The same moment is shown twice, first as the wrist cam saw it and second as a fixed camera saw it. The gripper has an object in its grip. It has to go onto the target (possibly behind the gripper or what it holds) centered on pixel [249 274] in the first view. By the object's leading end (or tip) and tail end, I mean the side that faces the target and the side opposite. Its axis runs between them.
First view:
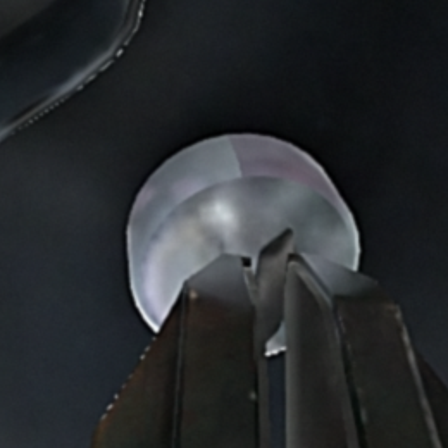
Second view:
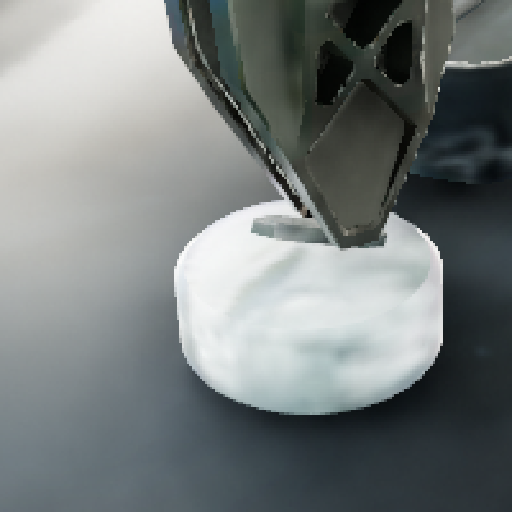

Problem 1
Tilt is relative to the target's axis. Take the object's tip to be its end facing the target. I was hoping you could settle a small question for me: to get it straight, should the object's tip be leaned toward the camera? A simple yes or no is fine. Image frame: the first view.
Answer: Yes
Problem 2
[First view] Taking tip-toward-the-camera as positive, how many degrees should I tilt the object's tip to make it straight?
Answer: 21 degrees
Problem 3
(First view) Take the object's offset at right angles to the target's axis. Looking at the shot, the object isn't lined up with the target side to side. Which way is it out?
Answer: Right
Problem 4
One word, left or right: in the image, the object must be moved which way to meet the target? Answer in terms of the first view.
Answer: left
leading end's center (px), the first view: (271,286)
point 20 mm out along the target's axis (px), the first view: (276,355)
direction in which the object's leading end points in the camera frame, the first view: [0.02, -0.13, 0.99]
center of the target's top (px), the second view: (305,259)
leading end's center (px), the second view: (316,238)
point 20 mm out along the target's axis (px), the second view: (298,133)
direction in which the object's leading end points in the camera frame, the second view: [-0.12, 0.94, 0.31]
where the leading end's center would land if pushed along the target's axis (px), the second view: (318,266)
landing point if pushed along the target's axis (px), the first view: (265,269)
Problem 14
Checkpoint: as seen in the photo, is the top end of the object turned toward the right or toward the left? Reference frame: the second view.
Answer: right
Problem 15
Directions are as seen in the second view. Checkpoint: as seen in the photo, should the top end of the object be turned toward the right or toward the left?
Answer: left
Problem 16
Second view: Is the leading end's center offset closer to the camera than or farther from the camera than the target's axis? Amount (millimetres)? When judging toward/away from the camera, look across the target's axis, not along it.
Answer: closer, 2.0 mm
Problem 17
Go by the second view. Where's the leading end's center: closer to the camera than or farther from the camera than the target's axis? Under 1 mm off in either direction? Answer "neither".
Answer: closer
